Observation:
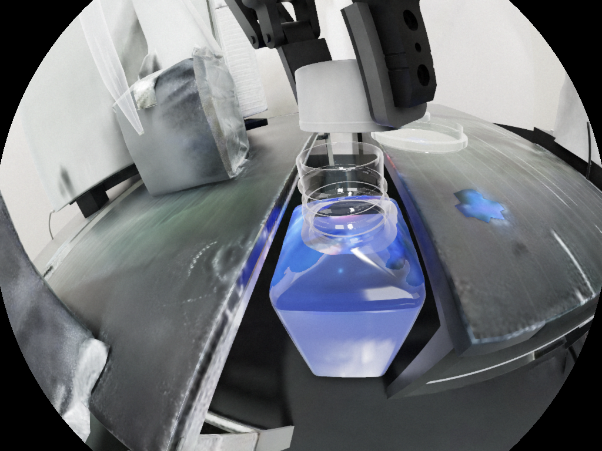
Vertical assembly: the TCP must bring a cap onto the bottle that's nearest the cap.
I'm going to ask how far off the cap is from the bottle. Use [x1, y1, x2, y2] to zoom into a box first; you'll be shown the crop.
[230, 50, 440, 260]
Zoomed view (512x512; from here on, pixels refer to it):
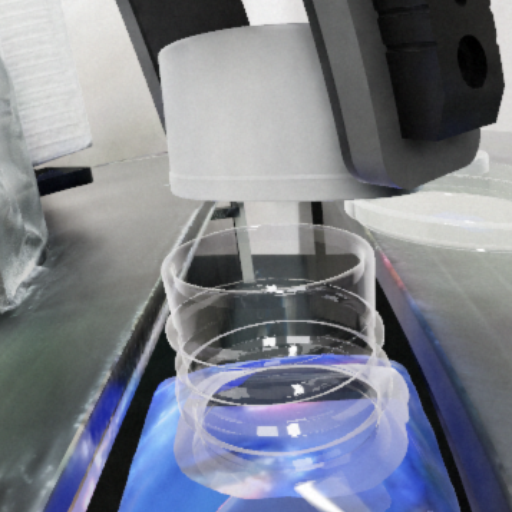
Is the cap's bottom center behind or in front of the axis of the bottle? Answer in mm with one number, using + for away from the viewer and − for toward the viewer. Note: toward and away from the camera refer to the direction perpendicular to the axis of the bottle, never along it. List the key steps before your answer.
Bottom at (297,182), bottle at (266,249)
Gap along the axis ≈ 8.8 mm
Pushed straight on, it lands at (302,232)
Its miss has a component of 14.3 px away from the viewer
Scale that way ≈ 1.77 px/mm
Offset = 14.3 / 1.77 = 8.1 mm
Answer: 8.1
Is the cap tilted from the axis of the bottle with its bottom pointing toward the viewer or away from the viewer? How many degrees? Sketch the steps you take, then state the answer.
If it were straight, the cap would be seen about 79° from end-on
It's seen about 82° from end-on
Its rear end leans 82 - 79 = 3° away from the viewer, so its bottom points toward the viewer
Answer: toward, 3°
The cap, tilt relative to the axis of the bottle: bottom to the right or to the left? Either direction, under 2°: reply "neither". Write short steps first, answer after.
Bottom at (297,182)
20 mm back along its center line: (287,62)
If it were straight, that would be at (280,62)
The difference has a component of 7.2 px to the right
At about 6.47 px/mm, that's 7.2 / 6.47 = 1.1 mm
Its rear end leans asin(1.1 / 20) = 3° that way, so its bottom points to the left
Answer: left
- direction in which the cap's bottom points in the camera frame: [0.12, 0.82, 0.55]
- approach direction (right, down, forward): [0.19, 0.79, 0.58]
